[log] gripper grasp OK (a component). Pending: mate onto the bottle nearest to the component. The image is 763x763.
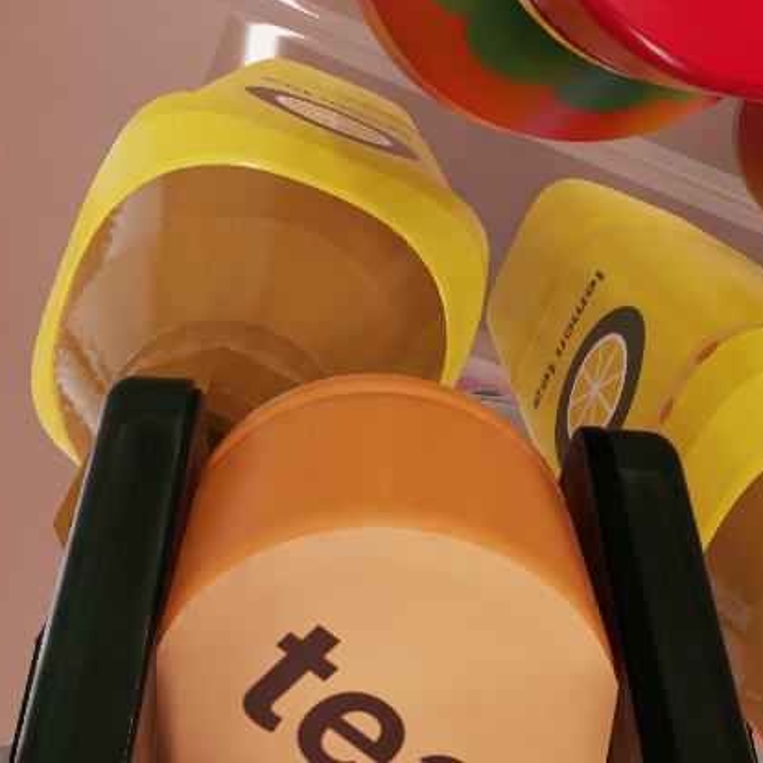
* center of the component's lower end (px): (375, 540)
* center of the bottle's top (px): (191, 537)
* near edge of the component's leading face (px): (406, 369)
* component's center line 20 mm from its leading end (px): (379, 727)
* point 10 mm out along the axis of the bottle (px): (172, 599)
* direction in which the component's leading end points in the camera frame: [0.06, -0.30, 0.95]
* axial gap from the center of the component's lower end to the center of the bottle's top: 8.6 mm
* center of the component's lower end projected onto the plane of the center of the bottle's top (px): (373, 491)

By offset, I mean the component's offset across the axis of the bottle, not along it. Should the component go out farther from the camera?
Yes

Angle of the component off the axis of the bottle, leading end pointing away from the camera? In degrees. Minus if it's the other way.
-5

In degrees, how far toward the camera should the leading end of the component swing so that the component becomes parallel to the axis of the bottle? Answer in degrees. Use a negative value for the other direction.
-5
